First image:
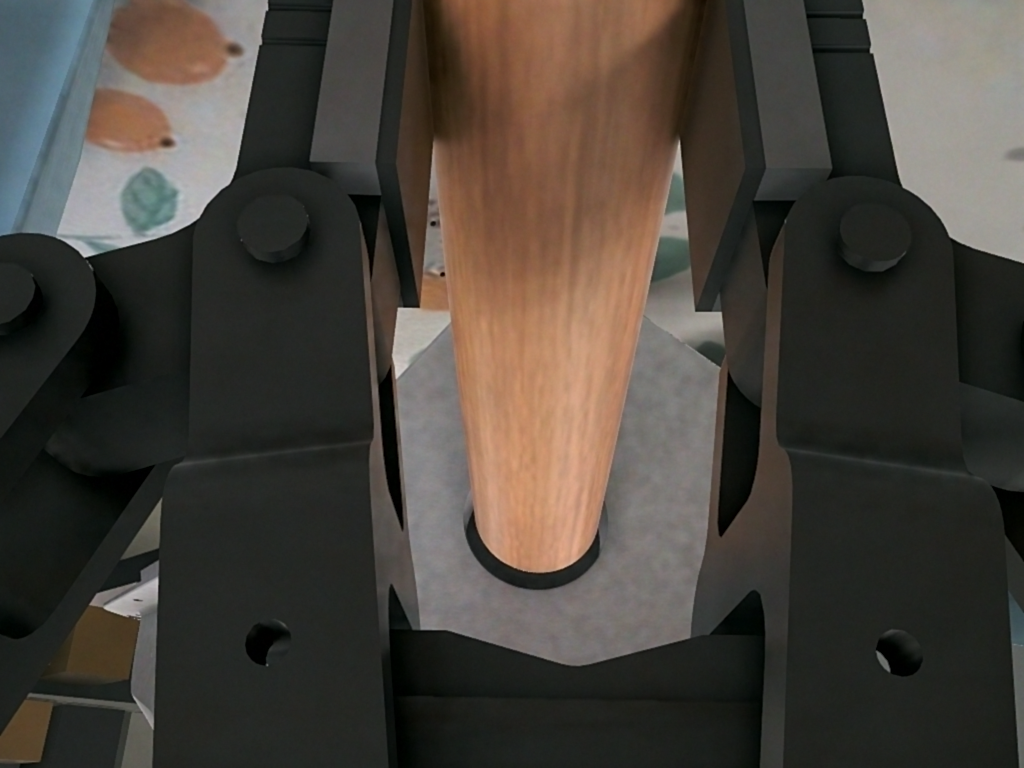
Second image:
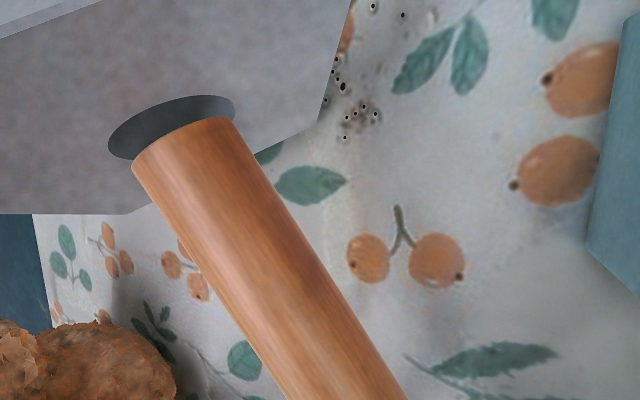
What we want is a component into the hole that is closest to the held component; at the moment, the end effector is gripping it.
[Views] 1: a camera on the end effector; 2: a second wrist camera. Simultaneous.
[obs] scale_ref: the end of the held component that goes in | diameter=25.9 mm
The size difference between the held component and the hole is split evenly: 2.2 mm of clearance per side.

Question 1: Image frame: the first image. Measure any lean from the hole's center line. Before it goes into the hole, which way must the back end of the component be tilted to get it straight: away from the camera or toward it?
The back end must be tilted 7° toward the camera.
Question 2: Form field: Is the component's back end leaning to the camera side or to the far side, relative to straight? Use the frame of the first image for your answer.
The back end leans 7° to the far side.
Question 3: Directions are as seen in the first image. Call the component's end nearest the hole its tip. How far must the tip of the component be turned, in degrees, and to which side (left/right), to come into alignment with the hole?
2 degrees, left
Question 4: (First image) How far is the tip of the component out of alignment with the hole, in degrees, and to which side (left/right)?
2 degrees, right
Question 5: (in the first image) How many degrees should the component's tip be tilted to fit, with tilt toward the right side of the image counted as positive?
-2°
